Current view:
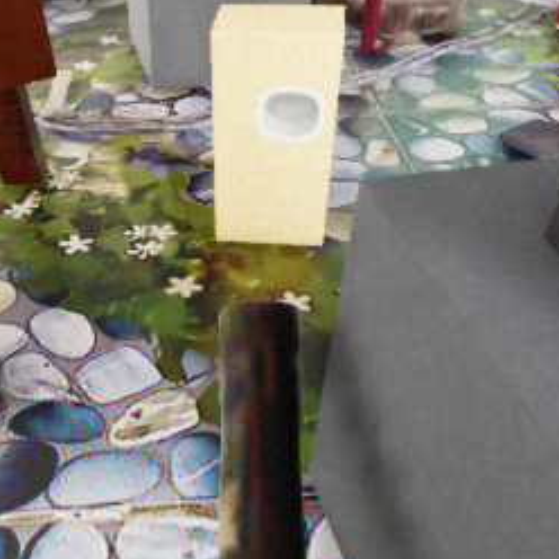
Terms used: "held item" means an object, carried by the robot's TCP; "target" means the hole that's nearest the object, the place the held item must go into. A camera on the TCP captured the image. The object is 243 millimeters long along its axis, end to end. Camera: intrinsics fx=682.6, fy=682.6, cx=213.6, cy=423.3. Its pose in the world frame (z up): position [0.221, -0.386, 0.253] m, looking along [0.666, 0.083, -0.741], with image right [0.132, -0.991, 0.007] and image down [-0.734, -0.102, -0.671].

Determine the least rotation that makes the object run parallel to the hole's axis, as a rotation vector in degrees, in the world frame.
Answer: [0, 13, -6]
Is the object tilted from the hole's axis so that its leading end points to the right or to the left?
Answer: Left
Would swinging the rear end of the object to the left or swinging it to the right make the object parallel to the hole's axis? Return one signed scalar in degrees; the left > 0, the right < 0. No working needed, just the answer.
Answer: 6
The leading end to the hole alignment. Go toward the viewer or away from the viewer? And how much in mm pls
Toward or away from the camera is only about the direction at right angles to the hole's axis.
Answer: 14.3 mm away
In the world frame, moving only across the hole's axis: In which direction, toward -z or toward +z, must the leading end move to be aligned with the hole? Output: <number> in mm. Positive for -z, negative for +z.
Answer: 14.3
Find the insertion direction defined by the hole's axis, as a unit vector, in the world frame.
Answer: [1.00, 0.00, 0.00]
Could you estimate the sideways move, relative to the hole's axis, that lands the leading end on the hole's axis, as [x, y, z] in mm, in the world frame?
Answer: [0.0, -0.6, -14.3]
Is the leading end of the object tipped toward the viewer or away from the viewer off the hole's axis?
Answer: Toward
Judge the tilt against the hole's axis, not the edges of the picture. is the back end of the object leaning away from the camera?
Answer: yes
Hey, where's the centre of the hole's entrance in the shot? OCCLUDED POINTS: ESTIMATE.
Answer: [290, 115]
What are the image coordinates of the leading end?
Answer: [260, 316]
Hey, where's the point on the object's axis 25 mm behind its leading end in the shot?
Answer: [260, 374]
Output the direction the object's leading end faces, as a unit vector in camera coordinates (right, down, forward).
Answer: [0.03, -0.87, 0.49]
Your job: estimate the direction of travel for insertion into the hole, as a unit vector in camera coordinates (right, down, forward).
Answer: [0.13, -0.73, 0.67]
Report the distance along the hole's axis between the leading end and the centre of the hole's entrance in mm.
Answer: Can't tell exactly from this far: roughly 176 to 220 mm. A closer look would help.
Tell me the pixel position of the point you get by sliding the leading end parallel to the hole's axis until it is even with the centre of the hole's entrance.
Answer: [291, 88]
